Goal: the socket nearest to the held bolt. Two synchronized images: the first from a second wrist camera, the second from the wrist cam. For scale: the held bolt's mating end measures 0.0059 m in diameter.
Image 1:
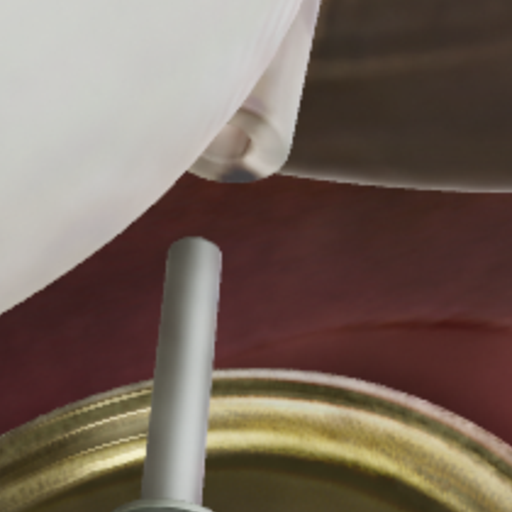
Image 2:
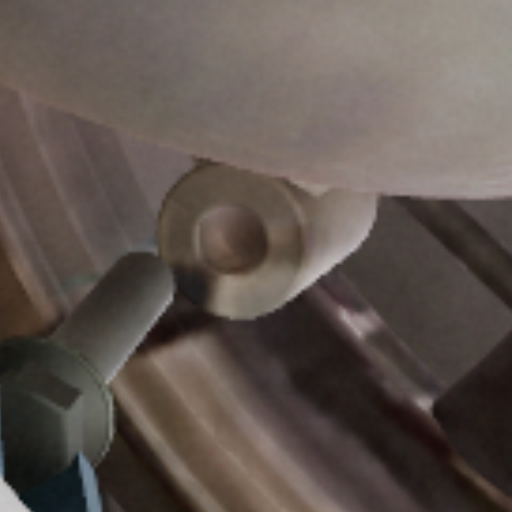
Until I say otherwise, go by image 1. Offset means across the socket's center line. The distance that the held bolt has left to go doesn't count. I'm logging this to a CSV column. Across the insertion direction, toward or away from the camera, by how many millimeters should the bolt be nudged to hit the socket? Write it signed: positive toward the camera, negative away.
5
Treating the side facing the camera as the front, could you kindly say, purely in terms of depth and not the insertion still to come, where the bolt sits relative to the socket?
Behind it
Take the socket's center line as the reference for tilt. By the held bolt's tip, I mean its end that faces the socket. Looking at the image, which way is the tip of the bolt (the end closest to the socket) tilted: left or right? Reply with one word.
left
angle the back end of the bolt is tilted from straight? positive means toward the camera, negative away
+4°
